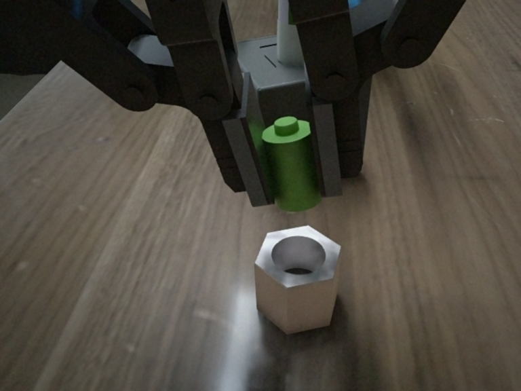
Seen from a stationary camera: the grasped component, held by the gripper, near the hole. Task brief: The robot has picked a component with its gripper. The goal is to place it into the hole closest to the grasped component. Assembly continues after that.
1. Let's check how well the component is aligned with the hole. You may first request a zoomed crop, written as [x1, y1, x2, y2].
[180, 70, 400, 290]
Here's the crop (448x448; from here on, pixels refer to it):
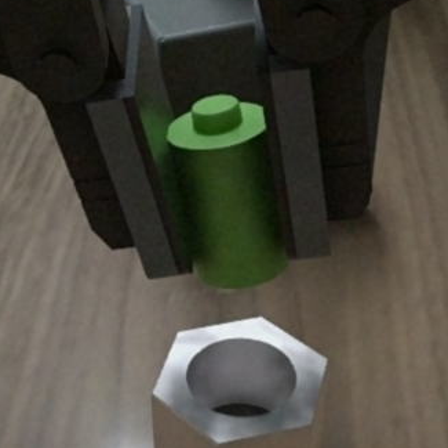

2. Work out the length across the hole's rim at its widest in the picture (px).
111 px

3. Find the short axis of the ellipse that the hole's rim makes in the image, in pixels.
79 px

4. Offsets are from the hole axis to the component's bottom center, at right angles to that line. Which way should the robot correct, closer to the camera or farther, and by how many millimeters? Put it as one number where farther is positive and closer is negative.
-5.2 mm

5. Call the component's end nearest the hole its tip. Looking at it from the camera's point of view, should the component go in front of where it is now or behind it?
front

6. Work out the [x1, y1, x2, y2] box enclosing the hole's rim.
[185, 338, 296, 417]

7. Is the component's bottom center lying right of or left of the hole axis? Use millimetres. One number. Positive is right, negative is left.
-0.1

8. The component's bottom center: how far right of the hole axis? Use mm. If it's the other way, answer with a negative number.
-0.1

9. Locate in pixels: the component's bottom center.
(242, 262)

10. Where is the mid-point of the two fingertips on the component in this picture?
(230, 196)

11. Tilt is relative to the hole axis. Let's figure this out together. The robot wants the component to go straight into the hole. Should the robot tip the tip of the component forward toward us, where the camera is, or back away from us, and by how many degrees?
Back away from us, 7 degrees.

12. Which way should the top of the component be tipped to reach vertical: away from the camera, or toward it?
toward

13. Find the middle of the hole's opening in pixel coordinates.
(241, 375)

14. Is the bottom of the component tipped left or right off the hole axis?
Right

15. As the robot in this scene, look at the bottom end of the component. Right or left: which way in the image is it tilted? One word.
right

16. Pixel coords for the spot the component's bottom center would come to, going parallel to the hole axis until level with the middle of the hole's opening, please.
(240, 354)

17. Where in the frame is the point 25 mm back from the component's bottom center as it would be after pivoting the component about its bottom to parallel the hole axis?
(245, 130)

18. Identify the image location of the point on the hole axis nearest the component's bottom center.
(243, 282)
